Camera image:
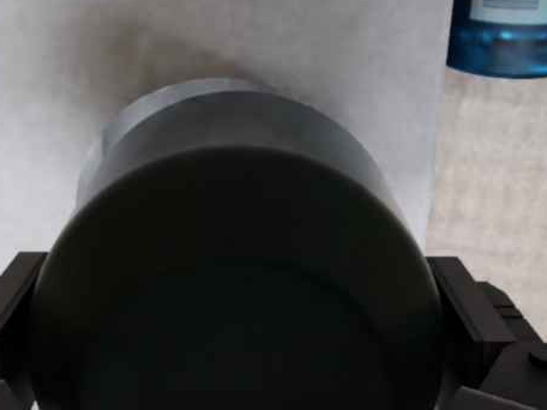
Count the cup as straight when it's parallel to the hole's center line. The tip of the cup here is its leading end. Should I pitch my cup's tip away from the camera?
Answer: No.
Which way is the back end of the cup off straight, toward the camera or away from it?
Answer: Toward the camera, by 13°.
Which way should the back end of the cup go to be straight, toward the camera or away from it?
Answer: Away from the camera, by 13°.
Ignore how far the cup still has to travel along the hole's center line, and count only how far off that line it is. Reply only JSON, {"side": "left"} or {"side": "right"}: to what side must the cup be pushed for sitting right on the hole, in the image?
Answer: {"side": "left"}
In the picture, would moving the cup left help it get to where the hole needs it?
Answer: Yes
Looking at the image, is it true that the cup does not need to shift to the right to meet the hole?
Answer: Yes
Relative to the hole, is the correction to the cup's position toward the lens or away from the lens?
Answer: Away from the lens
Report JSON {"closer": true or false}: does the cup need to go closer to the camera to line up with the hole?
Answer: {"closer": false}
